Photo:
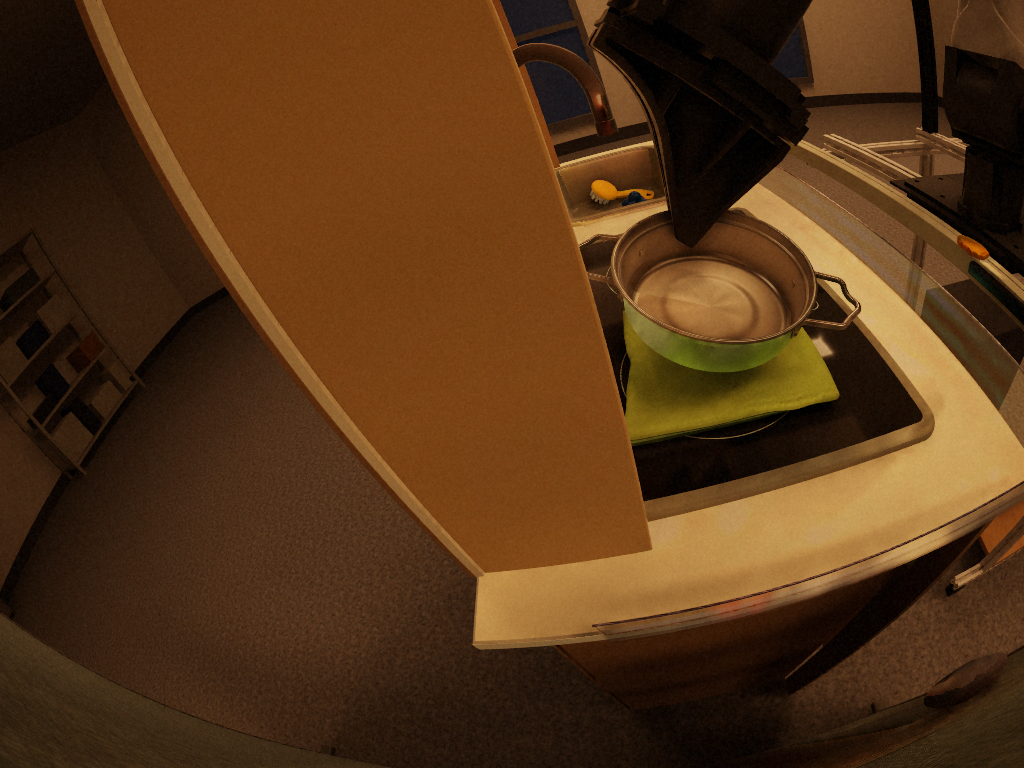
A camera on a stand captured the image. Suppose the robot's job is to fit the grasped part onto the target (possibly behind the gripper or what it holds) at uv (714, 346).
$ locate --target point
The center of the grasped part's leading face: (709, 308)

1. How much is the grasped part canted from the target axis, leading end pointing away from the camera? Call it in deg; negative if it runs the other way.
+9
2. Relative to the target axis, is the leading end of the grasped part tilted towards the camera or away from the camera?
away
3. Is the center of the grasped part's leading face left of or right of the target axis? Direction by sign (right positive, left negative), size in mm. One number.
-0.7
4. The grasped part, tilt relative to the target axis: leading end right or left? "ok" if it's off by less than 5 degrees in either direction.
left
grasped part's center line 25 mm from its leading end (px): (714, 269)
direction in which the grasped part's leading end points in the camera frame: [0.21, 0.60, 0.77]
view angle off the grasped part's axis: 47 degrees
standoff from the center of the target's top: 23.6 mm
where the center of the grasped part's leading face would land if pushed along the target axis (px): (712, 344)
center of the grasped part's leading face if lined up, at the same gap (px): (711, 309)
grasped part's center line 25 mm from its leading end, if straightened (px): (705, 265)
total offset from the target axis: 1.6 mm
